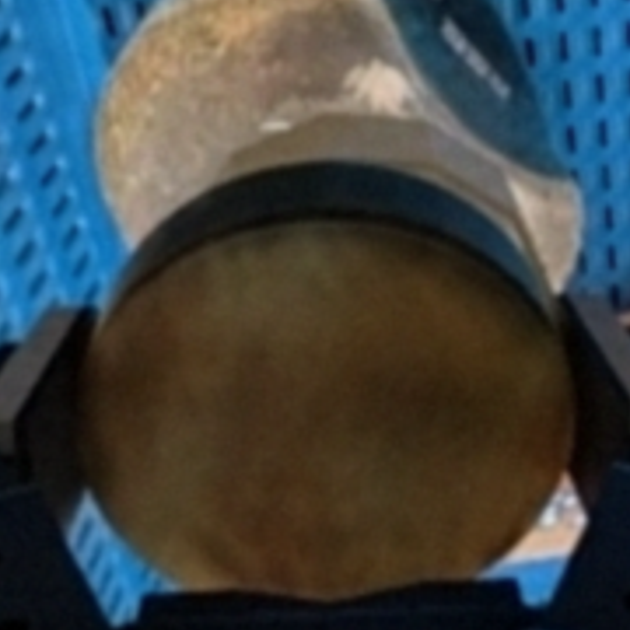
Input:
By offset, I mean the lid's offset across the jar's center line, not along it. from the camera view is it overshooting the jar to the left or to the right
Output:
to the left
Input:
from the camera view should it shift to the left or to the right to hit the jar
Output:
to the right
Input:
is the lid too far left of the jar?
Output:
yes
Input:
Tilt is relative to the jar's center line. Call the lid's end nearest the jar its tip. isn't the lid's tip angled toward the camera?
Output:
no
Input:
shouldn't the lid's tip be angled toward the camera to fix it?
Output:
yes
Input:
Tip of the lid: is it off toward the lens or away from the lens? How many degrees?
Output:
Away from the lens, 5°
